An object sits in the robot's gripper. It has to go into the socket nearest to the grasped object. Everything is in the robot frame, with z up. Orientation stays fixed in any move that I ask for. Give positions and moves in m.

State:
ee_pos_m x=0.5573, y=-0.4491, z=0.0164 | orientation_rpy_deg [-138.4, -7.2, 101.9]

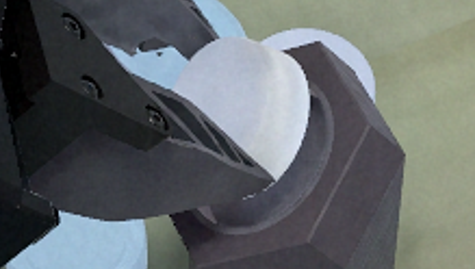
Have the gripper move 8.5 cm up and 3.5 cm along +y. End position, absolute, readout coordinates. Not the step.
x=0.5573, y=-0.4141, z=0.1014
